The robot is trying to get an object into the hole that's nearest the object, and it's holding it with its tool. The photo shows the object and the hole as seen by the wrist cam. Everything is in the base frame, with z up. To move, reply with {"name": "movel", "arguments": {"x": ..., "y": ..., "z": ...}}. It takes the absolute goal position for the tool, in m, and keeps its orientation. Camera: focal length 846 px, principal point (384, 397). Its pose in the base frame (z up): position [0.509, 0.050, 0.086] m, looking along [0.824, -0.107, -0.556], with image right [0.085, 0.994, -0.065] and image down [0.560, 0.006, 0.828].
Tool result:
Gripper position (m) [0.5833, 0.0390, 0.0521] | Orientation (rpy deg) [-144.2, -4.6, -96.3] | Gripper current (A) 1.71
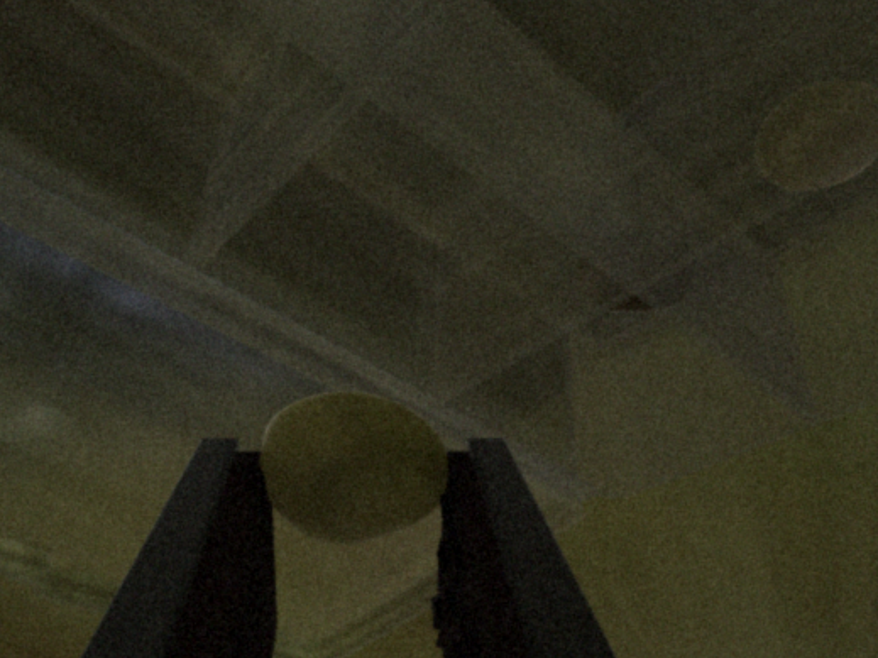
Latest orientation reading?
[-144.2, -4.6, -96.3]

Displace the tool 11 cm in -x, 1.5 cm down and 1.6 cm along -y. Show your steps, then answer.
Now at [0.5833, 0.0390, 0.0521]
Move by [-0.1100, -0.0160, -0.0150]
x: 0.5833 - 0.1100 = 0.4733
y: 0.0390 - 0.0160 = 0.0230
z: 0.0521 - 0.0150 = 0.0371
So: {"name": "movel", "arguments": {"x": 0.4733, "y": 0.0230, "z": 0.0371}}
